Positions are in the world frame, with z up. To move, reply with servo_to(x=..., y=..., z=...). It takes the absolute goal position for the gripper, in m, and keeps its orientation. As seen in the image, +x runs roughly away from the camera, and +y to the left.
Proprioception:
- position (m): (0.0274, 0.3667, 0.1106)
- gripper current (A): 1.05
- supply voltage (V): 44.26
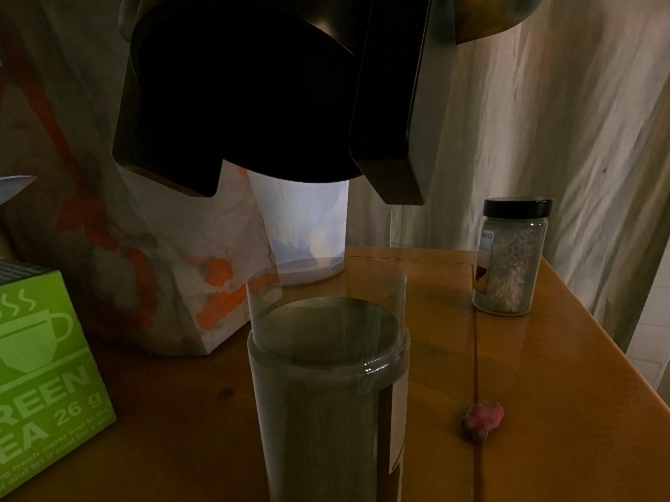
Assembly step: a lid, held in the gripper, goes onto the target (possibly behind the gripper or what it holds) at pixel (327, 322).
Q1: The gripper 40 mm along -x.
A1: servo_to(x=-0.0126, y=0.3667, z=0.1106)
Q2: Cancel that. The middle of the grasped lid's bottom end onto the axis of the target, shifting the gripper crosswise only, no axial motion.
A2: servo_to(x=0.0381, y=0.3562, z=0.1106)
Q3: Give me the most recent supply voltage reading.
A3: 44.26 V
